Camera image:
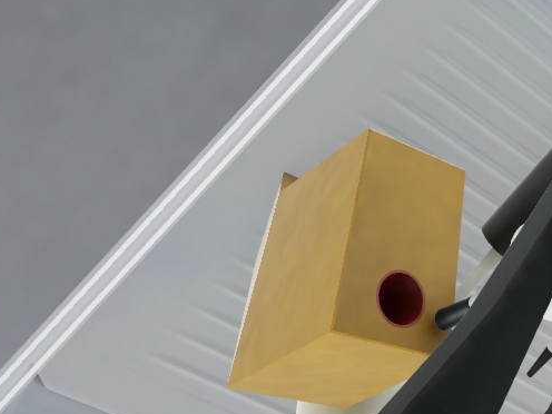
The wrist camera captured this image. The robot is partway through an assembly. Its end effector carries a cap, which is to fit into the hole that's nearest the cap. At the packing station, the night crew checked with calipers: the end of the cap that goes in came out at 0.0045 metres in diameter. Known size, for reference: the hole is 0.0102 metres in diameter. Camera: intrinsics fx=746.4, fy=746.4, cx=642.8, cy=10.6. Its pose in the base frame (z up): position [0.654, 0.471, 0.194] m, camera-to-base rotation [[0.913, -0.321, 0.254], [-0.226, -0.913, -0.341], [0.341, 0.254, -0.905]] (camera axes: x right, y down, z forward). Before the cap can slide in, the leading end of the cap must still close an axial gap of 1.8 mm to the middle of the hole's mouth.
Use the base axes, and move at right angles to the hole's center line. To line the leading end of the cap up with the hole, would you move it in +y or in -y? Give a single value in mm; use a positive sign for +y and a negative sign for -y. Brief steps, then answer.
Move down in the image ≈ -7.5 mm, along [0.08, -0.82, 0.57]
Move away from the camera ≈ -6.1 mm, along [0.67, -0.38, -0.64]
y: -7.5 × -0.82 + -6.1 × -0.38 = 8.5 mm
So: 8.5
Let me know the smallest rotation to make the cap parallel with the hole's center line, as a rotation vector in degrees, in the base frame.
[0, 1, -1]
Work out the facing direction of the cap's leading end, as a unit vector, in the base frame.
[-0.72, -0.44, -0.54]
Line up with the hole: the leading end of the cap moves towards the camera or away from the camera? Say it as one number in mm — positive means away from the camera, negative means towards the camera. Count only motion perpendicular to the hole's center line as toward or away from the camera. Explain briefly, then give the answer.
Leading end at (443, 319), hole at (401, 298)
Gap along the axis ≈ 1.8 mm
Pushed straight in, it lands at (438, 322)
Its miss has a component of 25.3 px away from the camera
Scale that way ≈ 4.16 px/mm
Offset = 25.3 / 4.16 = 6.1 mm
So: -6.1
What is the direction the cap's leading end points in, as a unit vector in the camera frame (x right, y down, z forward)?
[-0.74, 0.49, 0.46]
